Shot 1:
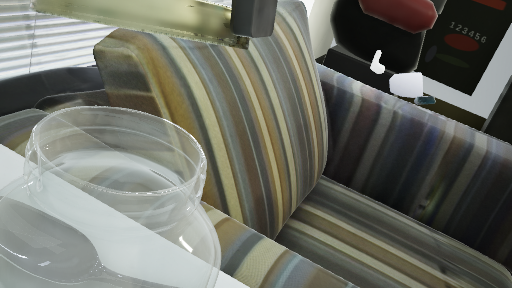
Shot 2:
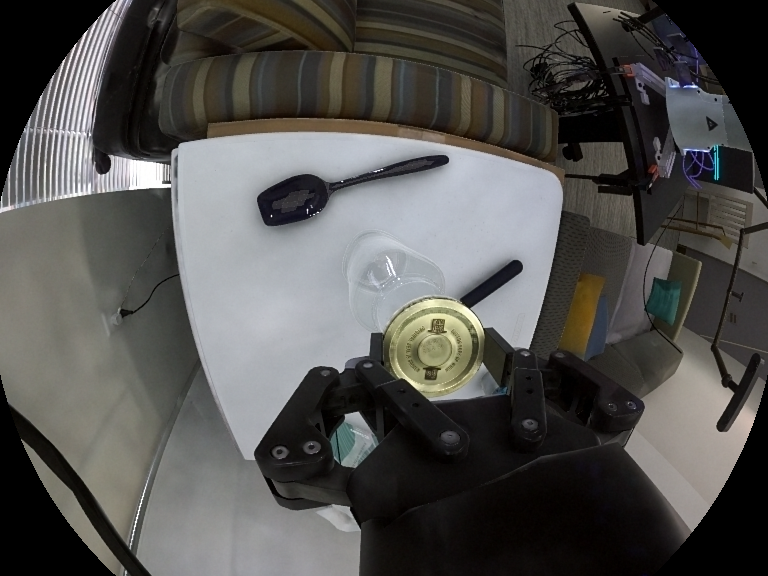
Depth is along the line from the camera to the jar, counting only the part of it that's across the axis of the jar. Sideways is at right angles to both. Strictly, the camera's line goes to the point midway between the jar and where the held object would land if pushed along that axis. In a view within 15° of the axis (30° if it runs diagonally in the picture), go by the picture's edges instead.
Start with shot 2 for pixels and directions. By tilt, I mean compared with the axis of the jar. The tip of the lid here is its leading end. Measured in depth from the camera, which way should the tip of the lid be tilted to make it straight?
Toward the camera

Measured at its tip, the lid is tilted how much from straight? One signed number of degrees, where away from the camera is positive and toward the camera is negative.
+17°

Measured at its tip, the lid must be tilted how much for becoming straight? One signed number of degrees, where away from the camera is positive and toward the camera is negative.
-17°

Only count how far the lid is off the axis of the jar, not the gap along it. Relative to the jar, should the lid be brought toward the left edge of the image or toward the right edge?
It should be brought toward the right edge.

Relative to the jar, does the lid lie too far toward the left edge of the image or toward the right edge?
It lies too far toward the left edge.

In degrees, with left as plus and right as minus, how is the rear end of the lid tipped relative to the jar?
+3°
